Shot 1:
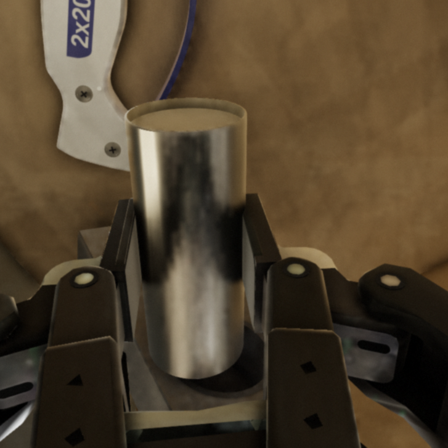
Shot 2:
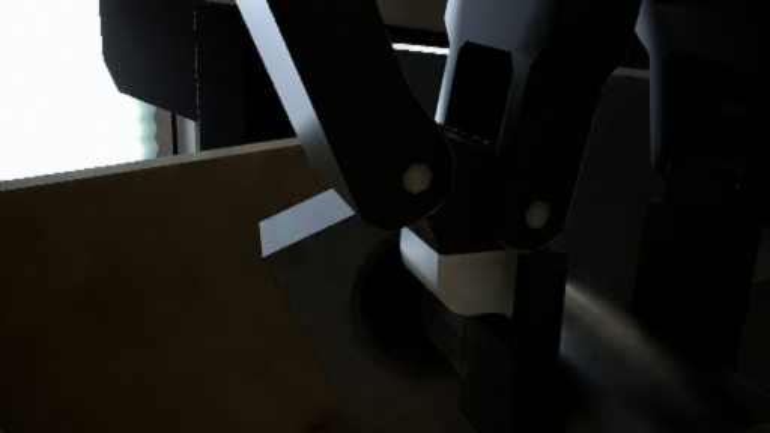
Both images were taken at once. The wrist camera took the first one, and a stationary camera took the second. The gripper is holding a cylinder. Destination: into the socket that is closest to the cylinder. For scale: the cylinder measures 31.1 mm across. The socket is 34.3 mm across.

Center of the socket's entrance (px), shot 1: (221, 351)
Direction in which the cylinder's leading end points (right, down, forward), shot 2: [-0.33, -0.30, 0.90]
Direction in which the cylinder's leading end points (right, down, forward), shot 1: [0.01, 0.89, 0.45]
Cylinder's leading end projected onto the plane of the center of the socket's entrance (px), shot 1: (193, 358)
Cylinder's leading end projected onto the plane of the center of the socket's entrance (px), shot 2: (476, 283)
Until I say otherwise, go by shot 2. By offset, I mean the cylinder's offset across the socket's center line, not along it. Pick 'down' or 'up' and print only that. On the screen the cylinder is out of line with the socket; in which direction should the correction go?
down
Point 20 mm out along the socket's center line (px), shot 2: (458, 339)
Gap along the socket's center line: 7 mm
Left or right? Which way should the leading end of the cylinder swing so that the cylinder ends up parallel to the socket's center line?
Right
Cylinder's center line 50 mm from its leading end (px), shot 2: (623, 415)
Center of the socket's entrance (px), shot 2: (434, 301)
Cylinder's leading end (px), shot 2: (486, 296)
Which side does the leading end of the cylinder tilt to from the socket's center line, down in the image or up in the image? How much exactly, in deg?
Up, 1 degree
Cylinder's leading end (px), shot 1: (196, 342)
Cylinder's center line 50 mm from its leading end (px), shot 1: (190, 208)
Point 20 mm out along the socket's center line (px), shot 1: (230, 306)
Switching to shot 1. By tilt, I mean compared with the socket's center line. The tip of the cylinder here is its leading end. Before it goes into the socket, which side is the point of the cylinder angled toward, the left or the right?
It's angled toward the right.
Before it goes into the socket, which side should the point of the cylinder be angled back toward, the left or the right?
It should be angled back toward the left.
